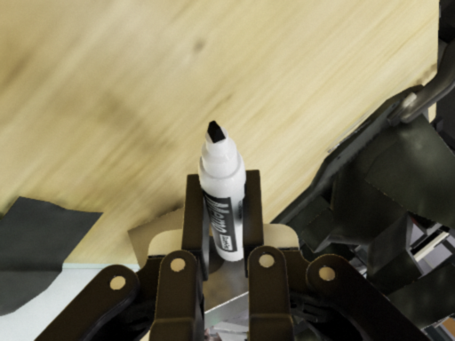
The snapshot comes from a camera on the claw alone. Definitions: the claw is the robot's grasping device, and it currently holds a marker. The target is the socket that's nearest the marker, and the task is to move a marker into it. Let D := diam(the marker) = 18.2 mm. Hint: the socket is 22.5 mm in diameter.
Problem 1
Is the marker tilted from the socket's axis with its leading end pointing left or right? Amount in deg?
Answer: right, 1 degree
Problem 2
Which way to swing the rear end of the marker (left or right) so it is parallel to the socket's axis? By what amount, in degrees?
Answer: right, 1 degree
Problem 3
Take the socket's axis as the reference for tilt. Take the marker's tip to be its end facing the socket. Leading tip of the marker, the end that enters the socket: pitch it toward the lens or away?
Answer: Toward the lens
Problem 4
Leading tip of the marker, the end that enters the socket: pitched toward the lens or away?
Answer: Away
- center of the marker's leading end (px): [232, 244]
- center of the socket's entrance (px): [205, 254]
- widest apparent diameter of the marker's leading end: 34 px
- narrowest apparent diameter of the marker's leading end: 33 px
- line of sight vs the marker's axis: 17 degrees
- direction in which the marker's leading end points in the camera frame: [0.06, 0.46, 0.88]
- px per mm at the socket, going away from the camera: 1.7
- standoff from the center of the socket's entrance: 7.8 mm
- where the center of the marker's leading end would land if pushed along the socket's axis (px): [233, 249]
